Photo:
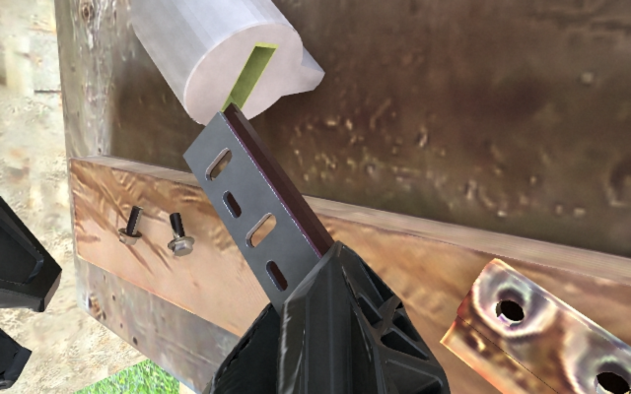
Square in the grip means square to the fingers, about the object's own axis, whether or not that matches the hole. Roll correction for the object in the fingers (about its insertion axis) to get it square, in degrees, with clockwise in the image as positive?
-5°
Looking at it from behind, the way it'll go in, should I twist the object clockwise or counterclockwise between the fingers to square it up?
counterclockwise
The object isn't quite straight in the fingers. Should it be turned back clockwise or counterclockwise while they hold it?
It should be turned back counterclockwise, 5 degrees.
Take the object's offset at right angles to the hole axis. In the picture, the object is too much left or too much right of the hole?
Too much left
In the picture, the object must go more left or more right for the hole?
More right
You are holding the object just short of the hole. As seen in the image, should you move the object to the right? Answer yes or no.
Yes
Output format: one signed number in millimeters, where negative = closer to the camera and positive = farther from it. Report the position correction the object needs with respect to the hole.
9.4
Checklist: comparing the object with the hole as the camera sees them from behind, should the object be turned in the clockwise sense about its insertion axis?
No
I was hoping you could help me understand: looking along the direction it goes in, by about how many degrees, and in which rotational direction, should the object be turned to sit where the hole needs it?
16° counterclockwise
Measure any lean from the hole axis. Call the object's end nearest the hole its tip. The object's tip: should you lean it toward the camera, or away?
toward
